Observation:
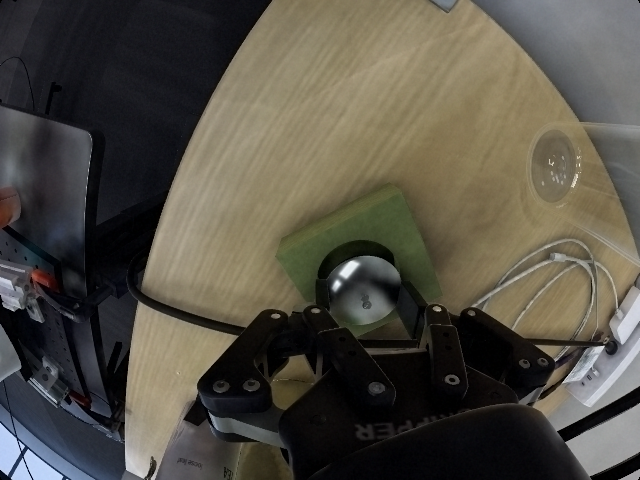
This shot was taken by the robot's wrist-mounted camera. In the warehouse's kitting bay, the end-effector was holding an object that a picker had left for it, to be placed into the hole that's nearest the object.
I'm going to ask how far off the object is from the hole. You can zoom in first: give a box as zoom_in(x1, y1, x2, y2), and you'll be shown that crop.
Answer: zoom_in(300, 230, 440, 370)
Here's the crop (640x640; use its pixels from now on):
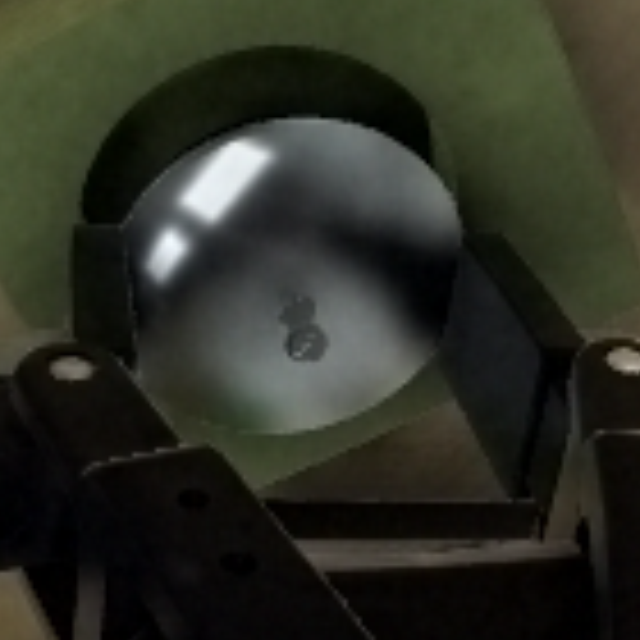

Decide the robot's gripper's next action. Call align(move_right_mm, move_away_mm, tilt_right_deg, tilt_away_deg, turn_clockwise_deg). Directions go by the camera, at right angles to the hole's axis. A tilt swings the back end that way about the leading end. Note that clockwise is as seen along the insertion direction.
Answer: align(0.0, -4.8, -1, 1, 0)
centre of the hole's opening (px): [271, 225]
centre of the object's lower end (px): [280, 260]
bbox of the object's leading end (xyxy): [121, 113, 436, 390]
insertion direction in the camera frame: [-0.01, -0.36, 0.93]
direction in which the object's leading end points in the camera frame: [-0.02, -0.34, 0.94]
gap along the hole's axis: 2.0 mm
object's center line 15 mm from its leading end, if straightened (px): [296, 318]
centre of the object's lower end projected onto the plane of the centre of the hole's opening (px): [278, 253]
